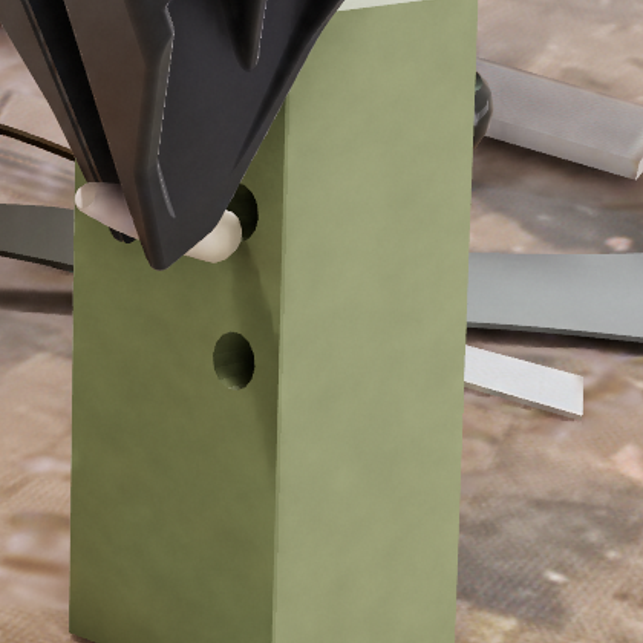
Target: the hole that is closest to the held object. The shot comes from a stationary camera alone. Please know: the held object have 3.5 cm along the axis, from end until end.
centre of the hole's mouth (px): (237, 212)
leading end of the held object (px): (225, 238)
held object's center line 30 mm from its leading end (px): (103, 200)
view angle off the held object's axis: 38°
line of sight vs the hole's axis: 48°
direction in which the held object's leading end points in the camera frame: [0.53, 0.19, 0.82]
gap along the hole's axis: 1.4 mm
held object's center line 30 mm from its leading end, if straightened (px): (76, 265)
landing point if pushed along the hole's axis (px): (232, 236)

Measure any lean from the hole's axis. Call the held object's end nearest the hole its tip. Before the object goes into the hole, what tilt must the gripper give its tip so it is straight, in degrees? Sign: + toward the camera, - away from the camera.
+13°

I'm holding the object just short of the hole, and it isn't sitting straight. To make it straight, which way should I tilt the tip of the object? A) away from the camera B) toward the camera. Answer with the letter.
B

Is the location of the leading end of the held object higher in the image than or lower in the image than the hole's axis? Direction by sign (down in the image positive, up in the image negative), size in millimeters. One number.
3.5

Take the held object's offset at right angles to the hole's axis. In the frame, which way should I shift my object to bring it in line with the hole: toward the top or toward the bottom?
top

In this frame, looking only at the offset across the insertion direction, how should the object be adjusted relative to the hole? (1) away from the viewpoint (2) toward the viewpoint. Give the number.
2

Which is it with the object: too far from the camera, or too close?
Too far from the camera, 2.1 mm.

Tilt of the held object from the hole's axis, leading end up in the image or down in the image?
down
